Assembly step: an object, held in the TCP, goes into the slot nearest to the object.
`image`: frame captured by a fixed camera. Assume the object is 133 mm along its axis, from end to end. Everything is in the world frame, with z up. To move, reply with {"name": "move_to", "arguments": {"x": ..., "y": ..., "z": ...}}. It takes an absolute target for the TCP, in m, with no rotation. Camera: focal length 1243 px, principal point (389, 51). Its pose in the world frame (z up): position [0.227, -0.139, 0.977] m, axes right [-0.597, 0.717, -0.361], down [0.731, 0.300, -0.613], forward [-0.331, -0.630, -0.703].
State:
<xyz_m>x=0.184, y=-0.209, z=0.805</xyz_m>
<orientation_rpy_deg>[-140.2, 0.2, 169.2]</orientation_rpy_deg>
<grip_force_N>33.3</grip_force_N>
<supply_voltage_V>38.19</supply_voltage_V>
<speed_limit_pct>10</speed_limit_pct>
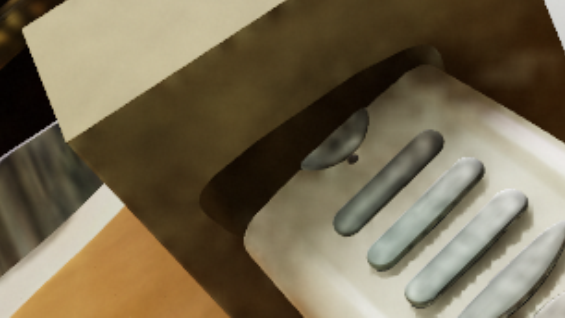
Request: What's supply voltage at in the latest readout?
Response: 38.19 V
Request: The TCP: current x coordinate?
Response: 0.184 m
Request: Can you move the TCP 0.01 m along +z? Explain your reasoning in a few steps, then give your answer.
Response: Now at x=0.184, y=-0.209, z=0.805
Move by x=0.000, y=0.000, z=0.010
x: 0.184 + 0.000 = 0.184
y: -0.209 + 0.000 = -0.209
z: 0.805 + 0.010 = 0.815
Answer: {"name": "move_to", "arguments": {"x": 0.184, "y": -0.209, "z": 0.815}}
